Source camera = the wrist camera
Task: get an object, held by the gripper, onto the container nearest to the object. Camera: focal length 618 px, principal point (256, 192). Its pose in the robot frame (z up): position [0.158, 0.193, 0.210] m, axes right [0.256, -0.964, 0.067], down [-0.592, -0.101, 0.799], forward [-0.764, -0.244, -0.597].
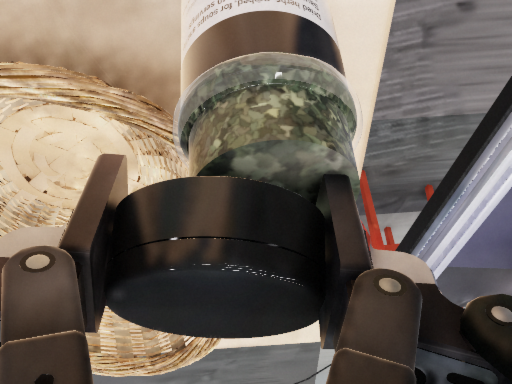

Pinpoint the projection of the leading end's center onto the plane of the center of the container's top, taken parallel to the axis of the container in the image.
(219, 202)
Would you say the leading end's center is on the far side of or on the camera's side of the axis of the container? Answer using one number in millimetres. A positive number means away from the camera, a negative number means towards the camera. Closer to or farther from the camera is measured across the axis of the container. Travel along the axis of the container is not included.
+0.7
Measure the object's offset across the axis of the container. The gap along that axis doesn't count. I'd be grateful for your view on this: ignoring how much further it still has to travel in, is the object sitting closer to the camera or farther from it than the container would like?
farther
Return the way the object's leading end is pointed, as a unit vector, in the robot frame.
[0.16, -0.05, -0.99]
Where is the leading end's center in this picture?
(220, 228)
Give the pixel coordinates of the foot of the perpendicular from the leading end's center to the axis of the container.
(277, 222)
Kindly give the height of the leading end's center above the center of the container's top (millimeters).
7.6
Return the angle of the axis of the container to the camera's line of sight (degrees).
54
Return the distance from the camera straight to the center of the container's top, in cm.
14.9 cm
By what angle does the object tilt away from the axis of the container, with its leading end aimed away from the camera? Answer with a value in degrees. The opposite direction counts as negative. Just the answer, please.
-8
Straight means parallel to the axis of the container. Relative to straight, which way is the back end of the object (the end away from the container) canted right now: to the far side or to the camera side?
Far side
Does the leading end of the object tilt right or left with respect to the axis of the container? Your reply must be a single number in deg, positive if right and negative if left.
+5
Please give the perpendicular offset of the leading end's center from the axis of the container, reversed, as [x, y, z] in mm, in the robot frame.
[4.5, -12.6, 0.0]
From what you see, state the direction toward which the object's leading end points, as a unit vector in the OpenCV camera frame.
[0.02, -0.88, 0.48]
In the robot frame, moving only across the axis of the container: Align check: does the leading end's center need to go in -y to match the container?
yes
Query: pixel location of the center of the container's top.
(274, 196)
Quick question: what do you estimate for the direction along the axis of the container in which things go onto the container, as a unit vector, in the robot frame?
[0.00, 0.00, -1.00]
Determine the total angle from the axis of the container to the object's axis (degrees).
10
